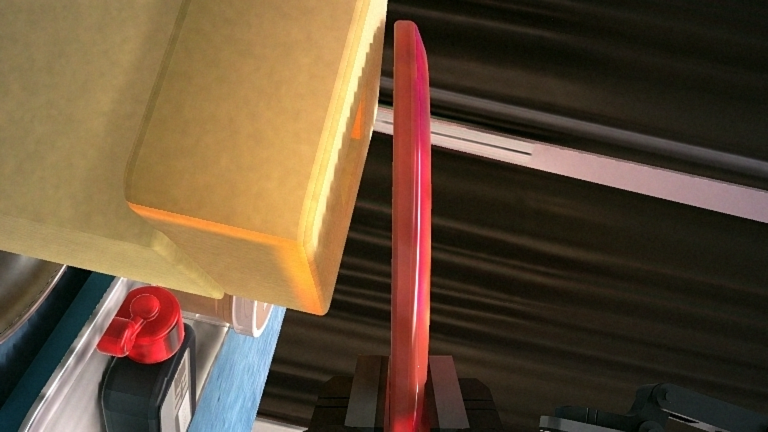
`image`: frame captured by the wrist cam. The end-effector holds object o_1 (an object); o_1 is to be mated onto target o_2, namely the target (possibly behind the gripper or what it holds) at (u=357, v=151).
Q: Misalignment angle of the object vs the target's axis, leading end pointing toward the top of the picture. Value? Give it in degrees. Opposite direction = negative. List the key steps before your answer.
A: Leading end at (392, 233)
10 mm back along its center line: (433, 233)
If it were straight, that would be at (433, 242)
The difference has a component of 8.3 px toward the top of the picture
At about 4.18 px/mm, that's 8.3 / 4.18 = 2.0 mm
Its back end leans asin(2.0 / 10) = 12° that way, so its leading end points toward the bottom of the picture
=> -12

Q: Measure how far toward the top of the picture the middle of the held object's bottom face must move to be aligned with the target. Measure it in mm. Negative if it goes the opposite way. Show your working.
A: Leading end at (392, 233), target at (357, 151)
Gap along the axis ≈ 12.0 mm
Pushed straight on, it lands at (343, 222)
Its miss has a component of 73.2 px toward the bottom of the picture
Scale that way ≈ 4.23 px/mm
Offset = 73.2 / 4.23 = 17.3 mm
=> 17.3

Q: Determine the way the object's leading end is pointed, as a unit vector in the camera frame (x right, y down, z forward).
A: [-1.00, -0.01, 0.01]
